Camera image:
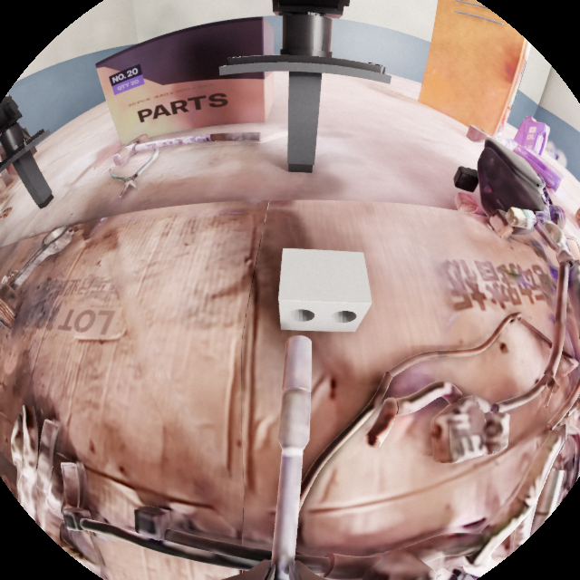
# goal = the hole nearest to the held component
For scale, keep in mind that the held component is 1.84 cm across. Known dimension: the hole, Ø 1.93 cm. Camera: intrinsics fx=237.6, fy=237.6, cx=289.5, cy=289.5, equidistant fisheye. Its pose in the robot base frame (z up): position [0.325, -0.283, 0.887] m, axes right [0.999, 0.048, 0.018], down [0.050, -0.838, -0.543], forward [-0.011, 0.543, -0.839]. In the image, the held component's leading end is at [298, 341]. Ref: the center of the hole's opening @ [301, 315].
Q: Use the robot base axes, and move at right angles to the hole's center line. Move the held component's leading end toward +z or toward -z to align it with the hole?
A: +z
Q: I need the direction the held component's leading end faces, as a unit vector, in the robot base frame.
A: [0.02, 0.98, -0.19]
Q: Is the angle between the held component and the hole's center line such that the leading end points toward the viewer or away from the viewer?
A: Away
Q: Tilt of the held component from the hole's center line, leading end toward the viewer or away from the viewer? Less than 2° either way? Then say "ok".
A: Away
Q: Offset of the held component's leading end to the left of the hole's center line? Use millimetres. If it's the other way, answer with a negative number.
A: 1.0
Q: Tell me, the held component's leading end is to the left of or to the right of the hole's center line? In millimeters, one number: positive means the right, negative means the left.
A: -1.0
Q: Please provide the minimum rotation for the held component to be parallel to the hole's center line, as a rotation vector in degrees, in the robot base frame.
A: [11, 0, 1]
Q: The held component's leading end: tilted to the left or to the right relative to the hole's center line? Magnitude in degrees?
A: Right, 1°
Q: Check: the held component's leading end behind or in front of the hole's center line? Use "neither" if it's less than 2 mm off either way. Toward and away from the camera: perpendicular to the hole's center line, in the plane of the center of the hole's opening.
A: Behind
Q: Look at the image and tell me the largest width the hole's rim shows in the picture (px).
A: 27 px
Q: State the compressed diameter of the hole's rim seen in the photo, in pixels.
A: 12 px
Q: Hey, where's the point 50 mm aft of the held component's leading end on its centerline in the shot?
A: [295, 409]
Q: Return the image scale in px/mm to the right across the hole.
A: 1.4
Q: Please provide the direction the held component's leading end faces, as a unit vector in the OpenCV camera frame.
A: [0.06, -0.71, 0.70]
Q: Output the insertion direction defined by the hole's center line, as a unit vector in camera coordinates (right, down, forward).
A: [0.05, -0.84, 0.54]
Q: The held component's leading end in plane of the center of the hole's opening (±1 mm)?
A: No
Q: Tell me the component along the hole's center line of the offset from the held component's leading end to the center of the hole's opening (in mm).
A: 16.0 mm
